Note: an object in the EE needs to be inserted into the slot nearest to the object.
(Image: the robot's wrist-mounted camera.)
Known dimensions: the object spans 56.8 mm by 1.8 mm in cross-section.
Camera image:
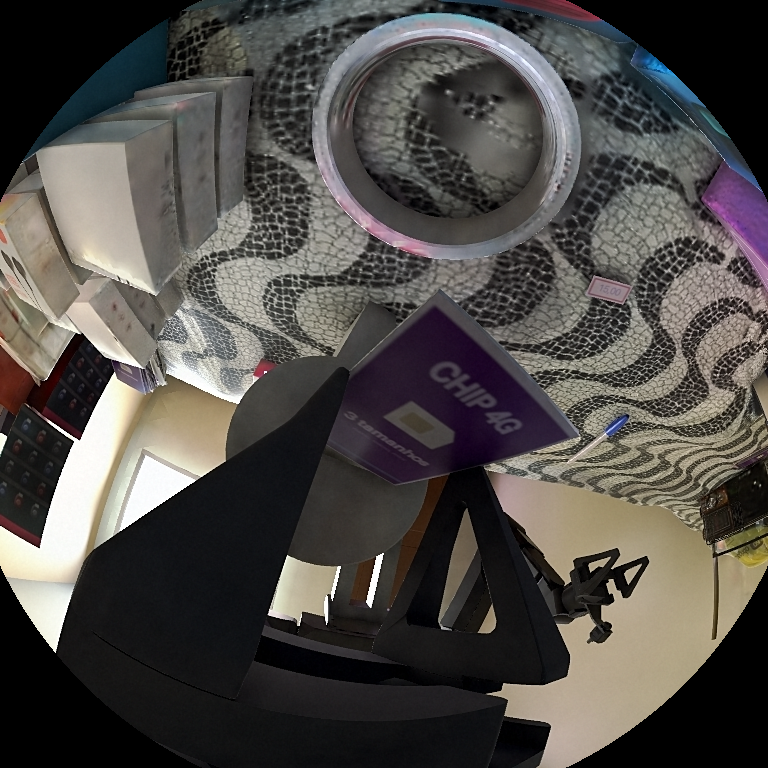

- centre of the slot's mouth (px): [339, 455]
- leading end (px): [348, 456]
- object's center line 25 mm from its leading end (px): [376, 444]
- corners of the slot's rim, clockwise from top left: [283, 427], [392, 469], [391, 478], [279, 436]
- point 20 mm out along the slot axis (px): [356, 447]
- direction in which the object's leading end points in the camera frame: [-0.54, 0.38, 0.75]
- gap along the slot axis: 7.9 mm
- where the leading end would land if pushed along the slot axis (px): [342, 459]
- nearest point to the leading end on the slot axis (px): [345, 452]
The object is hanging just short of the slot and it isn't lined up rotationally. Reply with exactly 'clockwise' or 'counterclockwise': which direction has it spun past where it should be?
clockwise
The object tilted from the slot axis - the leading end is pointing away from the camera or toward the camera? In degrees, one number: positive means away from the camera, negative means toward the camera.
-4
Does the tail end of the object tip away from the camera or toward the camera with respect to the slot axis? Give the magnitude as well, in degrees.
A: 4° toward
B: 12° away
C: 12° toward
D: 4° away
D
